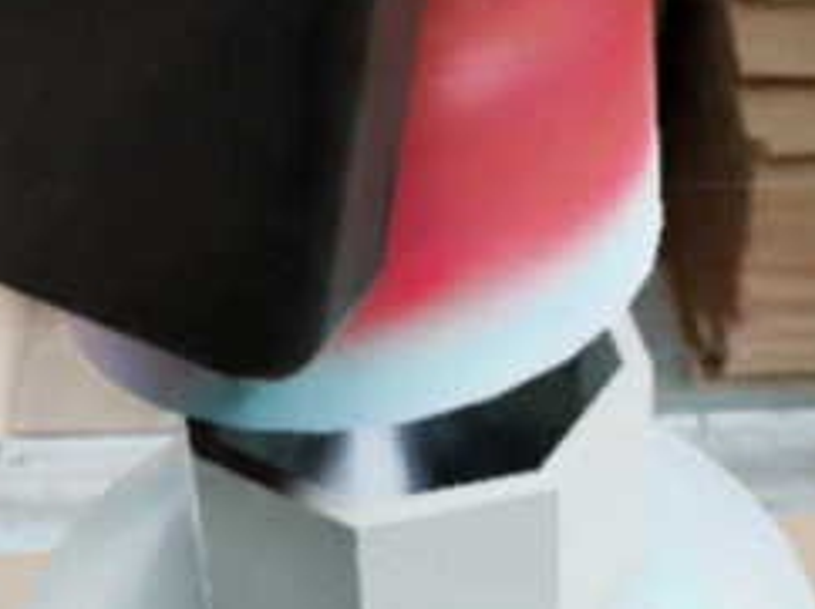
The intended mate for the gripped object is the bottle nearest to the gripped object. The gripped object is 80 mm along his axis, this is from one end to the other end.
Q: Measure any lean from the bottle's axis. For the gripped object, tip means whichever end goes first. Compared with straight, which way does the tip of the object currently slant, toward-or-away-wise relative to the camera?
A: Toward the camera
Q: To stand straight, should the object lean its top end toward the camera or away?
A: toward
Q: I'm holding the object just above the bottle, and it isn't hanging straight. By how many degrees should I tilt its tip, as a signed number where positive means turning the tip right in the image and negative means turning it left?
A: -2.1°
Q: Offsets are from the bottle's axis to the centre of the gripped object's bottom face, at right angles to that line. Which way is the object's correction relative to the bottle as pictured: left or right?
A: Right
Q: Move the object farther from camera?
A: No
